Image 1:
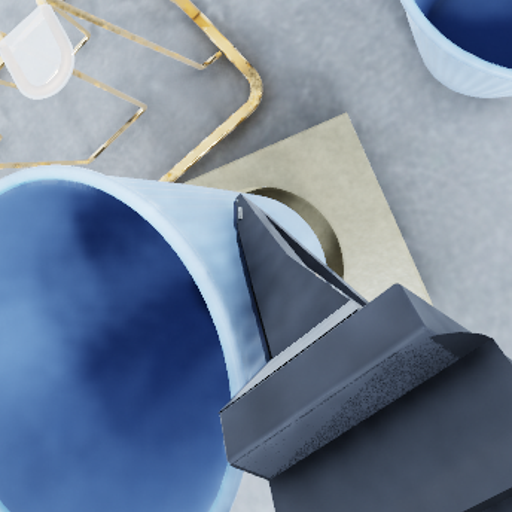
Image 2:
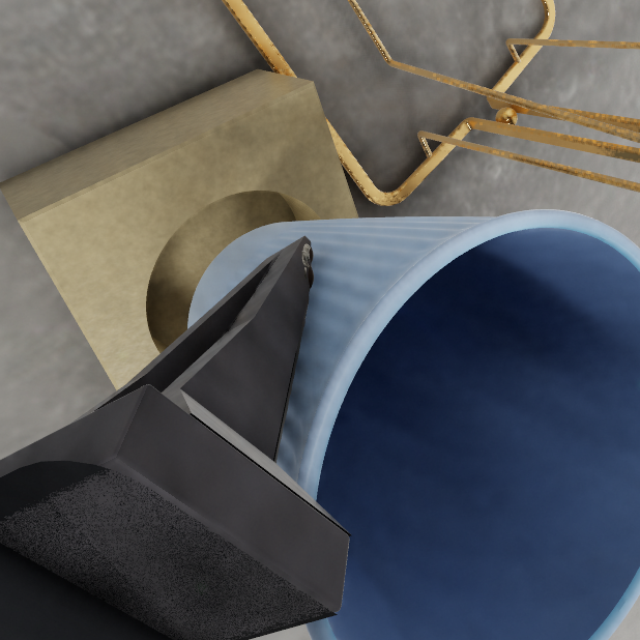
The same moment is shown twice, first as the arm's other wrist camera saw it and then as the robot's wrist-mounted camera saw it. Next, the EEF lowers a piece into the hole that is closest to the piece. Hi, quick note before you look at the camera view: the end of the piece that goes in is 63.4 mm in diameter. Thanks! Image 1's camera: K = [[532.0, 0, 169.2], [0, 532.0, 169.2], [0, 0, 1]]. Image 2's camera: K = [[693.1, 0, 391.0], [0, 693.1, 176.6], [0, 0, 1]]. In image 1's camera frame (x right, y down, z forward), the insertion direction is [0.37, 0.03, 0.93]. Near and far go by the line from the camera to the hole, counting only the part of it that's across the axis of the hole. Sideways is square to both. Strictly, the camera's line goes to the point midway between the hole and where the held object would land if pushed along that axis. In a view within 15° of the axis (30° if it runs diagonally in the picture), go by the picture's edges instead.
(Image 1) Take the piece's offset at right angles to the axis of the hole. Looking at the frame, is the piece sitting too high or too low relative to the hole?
Too high

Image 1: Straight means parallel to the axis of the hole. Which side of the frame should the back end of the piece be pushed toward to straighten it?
Right

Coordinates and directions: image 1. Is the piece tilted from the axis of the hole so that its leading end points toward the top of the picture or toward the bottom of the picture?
Up

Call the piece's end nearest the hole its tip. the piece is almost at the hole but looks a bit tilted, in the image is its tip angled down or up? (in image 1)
its tip is angled up.

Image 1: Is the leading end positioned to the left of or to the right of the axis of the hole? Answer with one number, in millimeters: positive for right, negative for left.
1.0
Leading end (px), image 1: (253, 269)
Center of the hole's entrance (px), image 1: (262, 264)
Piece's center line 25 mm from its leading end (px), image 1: (225, 283)
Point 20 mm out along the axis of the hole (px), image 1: (251, 271)
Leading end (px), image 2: (282, 316)
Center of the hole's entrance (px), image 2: (249, 289)
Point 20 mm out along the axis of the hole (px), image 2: (277, 312)
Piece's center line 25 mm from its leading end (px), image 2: (319, 338)
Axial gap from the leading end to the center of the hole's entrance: 21.2 mm
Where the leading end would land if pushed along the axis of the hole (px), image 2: (252, 291)
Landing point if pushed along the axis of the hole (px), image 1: (264, 261)
